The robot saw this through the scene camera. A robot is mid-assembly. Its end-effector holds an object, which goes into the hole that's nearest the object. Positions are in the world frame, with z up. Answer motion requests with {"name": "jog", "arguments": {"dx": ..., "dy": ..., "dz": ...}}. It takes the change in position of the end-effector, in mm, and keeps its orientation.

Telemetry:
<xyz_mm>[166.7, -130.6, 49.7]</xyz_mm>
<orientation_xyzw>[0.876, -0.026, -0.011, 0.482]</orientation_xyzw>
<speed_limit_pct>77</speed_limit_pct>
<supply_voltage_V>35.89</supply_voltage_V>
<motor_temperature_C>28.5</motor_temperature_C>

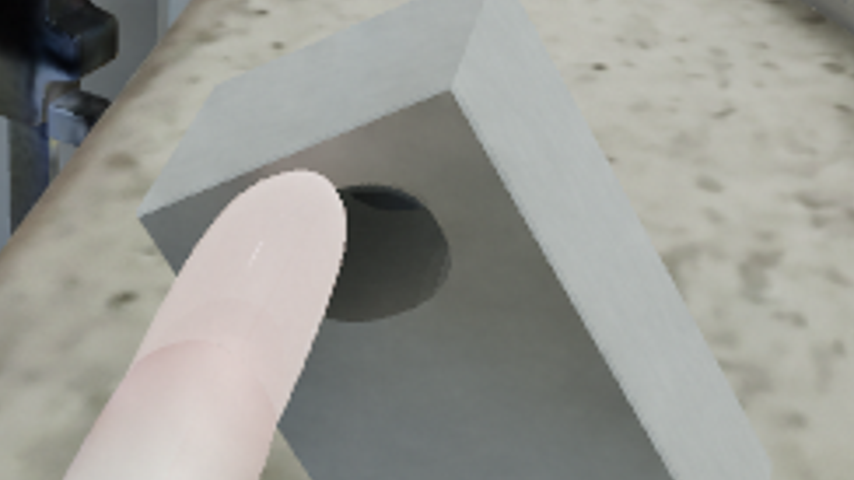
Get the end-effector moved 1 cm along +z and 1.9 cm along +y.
{"name": "jog", "arguments": {"dx": 0.0, "dy": 19.0, "dz": 10.0}}
